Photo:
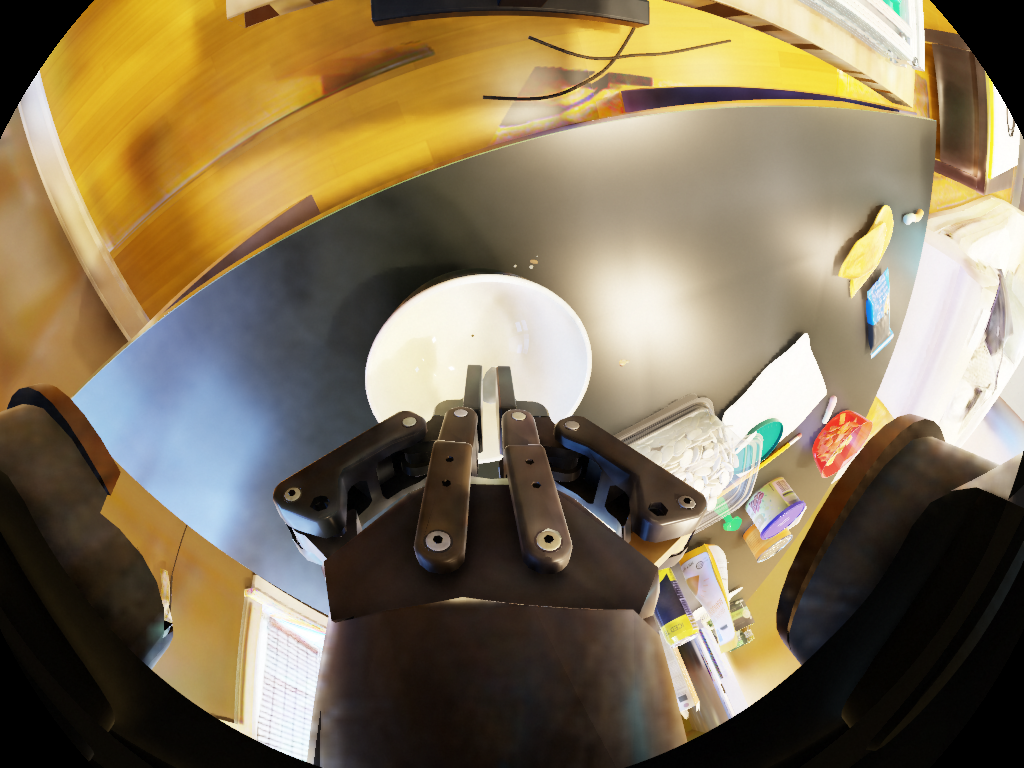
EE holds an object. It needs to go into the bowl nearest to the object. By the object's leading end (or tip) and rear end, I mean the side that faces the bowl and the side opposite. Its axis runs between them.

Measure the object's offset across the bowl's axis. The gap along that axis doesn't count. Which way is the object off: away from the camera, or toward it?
toward
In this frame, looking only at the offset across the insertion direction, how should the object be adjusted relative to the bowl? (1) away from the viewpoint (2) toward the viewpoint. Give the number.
1
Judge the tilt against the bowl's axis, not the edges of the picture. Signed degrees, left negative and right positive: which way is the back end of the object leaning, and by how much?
-3.8°
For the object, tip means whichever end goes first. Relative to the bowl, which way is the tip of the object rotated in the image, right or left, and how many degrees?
Right, 3.8 degrees
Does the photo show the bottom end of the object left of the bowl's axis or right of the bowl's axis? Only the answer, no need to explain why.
Right
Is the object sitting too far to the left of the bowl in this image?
No
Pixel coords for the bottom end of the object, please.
[492, 383]
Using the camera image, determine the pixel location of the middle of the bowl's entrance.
[482, 386]
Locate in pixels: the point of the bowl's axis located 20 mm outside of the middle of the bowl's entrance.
[489, 413]
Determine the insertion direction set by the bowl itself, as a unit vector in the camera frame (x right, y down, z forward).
[-0.21, -0.60, 0.77]
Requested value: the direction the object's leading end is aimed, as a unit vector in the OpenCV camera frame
[-0.13, -0.54, 0.83]
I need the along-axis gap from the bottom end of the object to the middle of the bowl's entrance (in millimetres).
8.1 mm
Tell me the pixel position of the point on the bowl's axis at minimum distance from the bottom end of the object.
[485, 396]
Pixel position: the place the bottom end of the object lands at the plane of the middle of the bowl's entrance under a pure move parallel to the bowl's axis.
[489, 373]
